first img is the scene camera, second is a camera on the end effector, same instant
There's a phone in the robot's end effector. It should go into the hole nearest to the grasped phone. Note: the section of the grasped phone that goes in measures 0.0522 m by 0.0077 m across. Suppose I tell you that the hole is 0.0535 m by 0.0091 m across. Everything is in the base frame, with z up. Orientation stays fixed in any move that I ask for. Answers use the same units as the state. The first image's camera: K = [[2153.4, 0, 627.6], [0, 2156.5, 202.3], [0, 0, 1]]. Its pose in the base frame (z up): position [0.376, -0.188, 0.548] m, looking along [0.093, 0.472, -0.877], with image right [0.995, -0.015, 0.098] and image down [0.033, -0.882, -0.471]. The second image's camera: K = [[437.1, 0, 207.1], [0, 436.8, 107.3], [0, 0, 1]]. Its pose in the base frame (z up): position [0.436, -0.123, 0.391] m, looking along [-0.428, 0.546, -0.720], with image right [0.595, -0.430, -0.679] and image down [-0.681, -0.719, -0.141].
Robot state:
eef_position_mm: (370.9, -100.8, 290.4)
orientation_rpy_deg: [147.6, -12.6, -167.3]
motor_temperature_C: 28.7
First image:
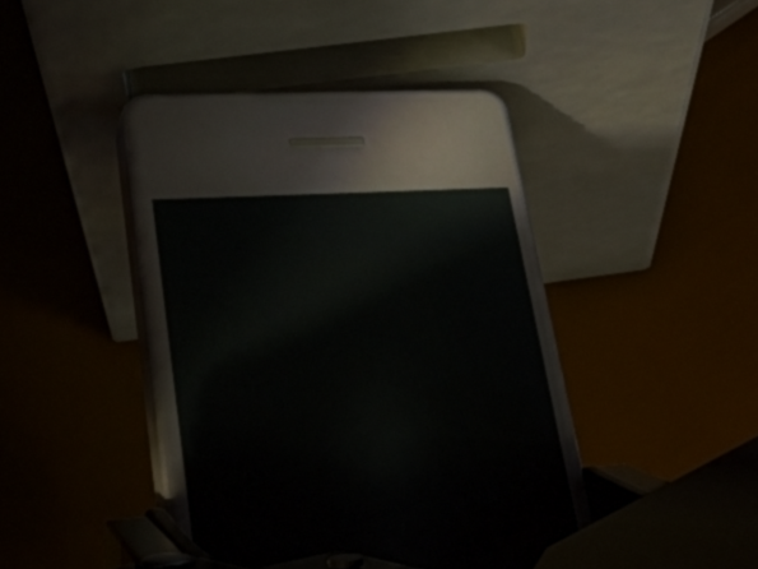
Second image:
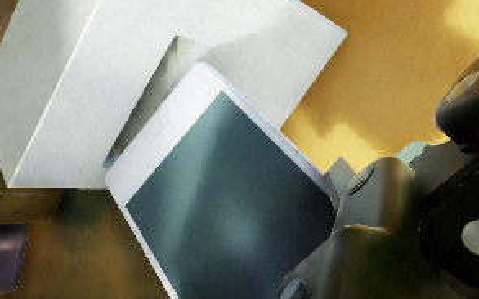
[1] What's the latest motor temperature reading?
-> 28.7 C
